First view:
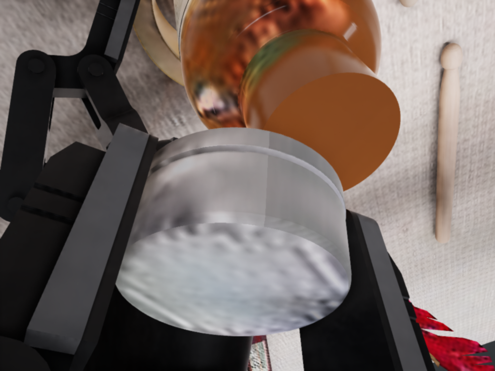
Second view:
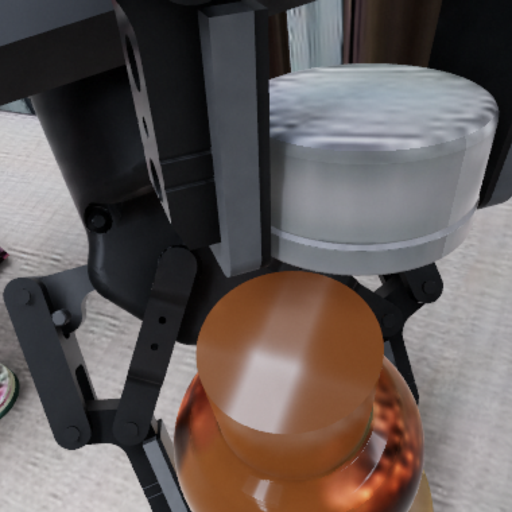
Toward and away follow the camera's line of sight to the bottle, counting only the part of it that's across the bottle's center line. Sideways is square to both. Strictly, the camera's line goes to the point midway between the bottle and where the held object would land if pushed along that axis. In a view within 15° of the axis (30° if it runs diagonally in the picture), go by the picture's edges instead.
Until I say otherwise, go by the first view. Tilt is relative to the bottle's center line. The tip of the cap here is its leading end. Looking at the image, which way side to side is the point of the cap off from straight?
Right
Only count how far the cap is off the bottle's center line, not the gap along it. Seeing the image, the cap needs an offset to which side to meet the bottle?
The right
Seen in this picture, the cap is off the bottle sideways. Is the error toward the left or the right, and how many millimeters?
Toward the left, 23.1 mm
